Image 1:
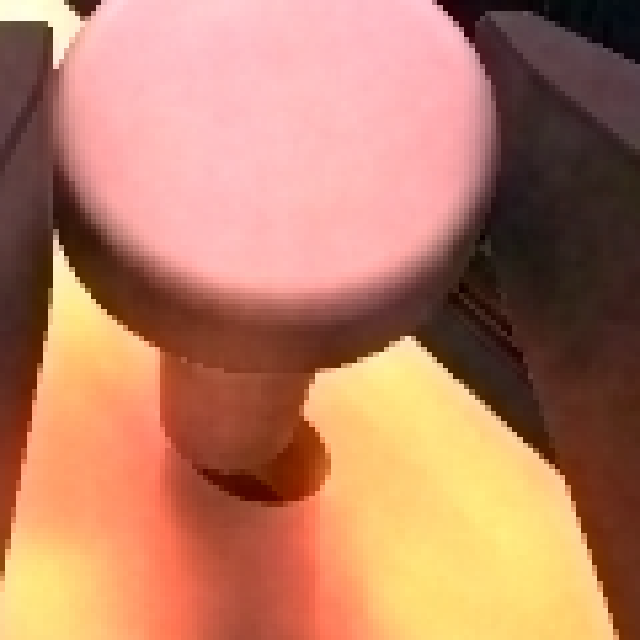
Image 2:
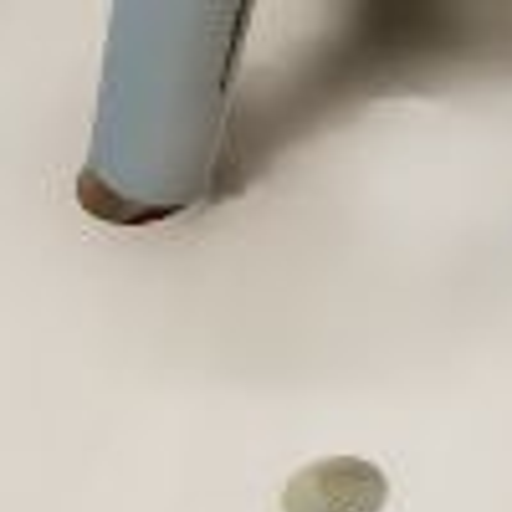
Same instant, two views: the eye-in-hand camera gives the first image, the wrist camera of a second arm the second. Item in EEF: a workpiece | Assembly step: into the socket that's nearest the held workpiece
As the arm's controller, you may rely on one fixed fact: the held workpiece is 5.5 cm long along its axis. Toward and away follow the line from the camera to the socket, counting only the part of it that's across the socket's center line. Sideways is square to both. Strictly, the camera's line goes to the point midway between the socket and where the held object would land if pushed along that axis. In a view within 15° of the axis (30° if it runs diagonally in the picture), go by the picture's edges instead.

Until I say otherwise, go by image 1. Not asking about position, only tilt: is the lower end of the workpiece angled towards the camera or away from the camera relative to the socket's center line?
Away
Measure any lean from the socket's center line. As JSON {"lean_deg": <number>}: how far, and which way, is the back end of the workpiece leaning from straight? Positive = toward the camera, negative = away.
{"lean_deg": 26}
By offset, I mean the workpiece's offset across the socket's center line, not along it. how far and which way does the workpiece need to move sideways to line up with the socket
4.1 mm right
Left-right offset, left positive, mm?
4.1 mm
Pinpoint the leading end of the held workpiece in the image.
(228,410)
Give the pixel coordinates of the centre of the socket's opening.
(256,447)
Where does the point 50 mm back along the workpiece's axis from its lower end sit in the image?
(272,144)
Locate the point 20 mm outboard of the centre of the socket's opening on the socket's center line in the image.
(317,307)
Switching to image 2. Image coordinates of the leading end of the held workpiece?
(149,169)
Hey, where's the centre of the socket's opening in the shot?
(140,179)
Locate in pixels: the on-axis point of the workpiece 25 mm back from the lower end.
(182,5)
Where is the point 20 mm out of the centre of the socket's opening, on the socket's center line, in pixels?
(86,53)
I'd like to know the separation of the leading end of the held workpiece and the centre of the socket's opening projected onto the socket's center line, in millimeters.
4.5 mm
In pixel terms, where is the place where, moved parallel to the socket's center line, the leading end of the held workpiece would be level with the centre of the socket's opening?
(160,196)
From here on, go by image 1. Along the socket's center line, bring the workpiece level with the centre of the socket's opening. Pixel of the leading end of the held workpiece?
(216,440)
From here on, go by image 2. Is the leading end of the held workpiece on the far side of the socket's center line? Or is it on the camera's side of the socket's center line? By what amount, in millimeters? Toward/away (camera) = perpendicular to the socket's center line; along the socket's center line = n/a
Camera's side, 4.1 mm
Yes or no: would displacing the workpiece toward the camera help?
No
